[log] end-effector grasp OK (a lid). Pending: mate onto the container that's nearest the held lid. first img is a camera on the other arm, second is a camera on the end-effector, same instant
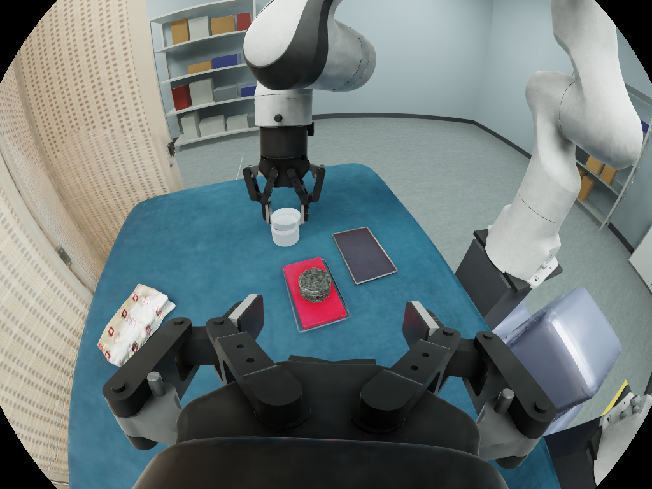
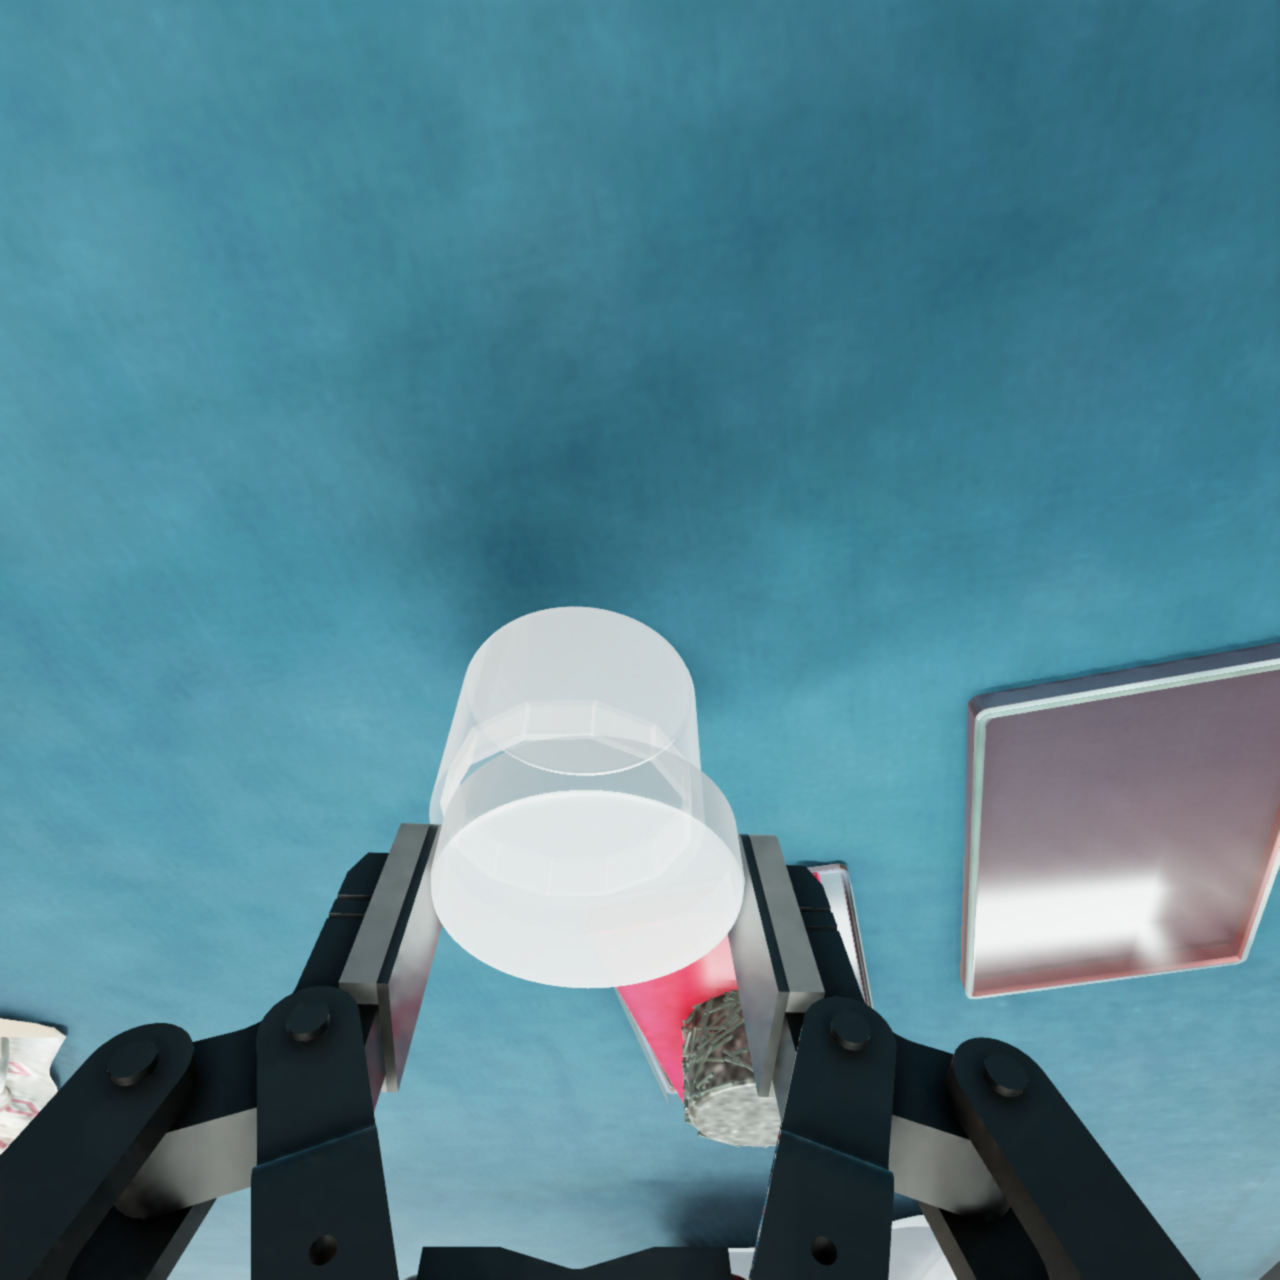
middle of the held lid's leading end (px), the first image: [286, 221]
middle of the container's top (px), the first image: [284, 223]
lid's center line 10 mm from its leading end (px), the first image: [286, 216]
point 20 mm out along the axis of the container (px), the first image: [283, 214]
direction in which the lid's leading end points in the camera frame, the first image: [-0.03, 0.75, 0.66]
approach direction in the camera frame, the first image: [-0.01, 0.71, 0.70]
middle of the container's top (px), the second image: [568, 823]
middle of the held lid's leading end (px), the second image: [590, 845]
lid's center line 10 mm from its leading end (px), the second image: [588, 890]
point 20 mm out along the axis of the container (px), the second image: [560, 917]
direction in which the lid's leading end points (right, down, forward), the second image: [-0.02, -0.57, 0.82]
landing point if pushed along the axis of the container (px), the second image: [591, 824]
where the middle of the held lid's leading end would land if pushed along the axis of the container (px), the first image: [286, 223]
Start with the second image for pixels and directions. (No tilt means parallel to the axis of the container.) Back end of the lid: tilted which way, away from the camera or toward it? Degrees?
Toward the camera, 3°
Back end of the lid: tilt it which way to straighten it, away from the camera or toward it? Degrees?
Away from the camera, 3°
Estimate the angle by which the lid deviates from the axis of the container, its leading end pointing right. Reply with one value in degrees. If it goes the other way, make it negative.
-1
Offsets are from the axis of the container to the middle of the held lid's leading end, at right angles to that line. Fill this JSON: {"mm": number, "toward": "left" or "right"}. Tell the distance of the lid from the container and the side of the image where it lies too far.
{"mm": 4.3, "toward": "right"}
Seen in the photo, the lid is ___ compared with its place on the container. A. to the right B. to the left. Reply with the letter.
A
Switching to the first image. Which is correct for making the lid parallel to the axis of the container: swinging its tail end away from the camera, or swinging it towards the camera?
towards
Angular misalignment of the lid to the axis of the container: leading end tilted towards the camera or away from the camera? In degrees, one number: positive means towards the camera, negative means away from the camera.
2
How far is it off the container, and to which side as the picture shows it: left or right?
4.2 mm to the right
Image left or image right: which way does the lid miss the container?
Image right
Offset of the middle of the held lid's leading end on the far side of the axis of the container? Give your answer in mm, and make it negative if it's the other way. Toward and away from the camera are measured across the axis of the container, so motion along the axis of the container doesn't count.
-1.1
